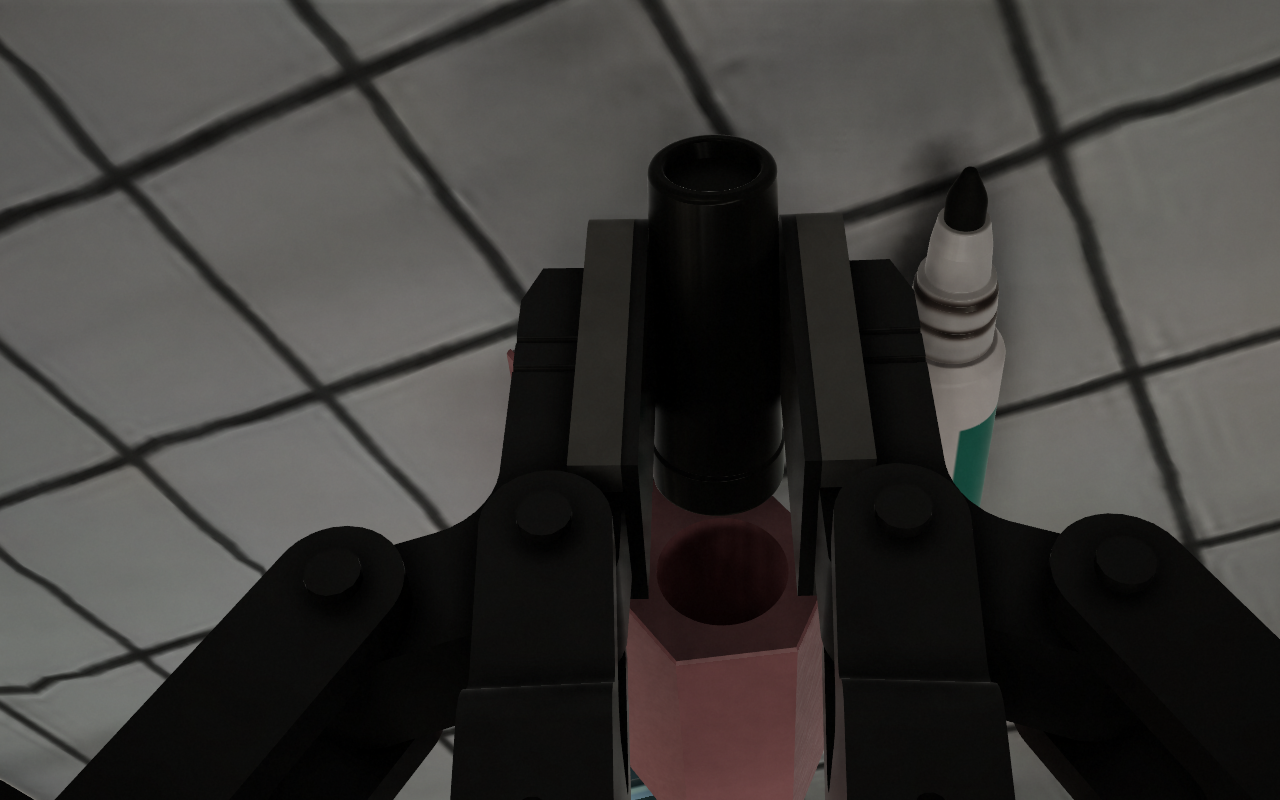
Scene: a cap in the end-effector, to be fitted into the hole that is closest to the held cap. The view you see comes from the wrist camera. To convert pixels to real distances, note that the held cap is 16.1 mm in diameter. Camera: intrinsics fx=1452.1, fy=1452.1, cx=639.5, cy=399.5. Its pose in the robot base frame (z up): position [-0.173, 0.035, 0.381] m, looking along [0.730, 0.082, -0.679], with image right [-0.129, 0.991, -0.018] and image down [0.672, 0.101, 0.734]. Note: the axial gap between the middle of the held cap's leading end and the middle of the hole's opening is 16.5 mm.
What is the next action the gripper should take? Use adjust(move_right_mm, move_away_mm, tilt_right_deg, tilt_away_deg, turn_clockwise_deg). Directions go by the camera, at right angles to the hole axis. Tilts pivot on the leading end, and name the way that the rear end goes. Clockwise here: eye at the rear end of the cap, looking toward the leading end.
adjust(0.1, -2.7, -1, -8, 0)
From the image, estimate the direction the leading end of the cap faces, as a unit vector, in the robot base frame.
[0.98, 0.18, 0.13]
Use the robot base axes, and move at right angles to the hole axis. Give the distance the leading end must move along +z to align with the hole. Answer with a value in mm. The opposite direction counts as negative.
2.7
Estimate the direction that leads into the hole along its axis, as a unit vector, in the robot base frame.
[0.98, 0.19, 0.00]
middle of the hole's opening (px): [722, 570]
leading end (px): [718, 472]
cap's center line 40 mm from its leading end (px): [712, 194]
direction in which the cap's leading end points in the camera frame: [0.05, 0.77, 0.64]
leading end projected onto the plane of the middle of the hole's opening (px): [720, 553]
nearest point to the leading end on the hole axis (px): [719, 490]
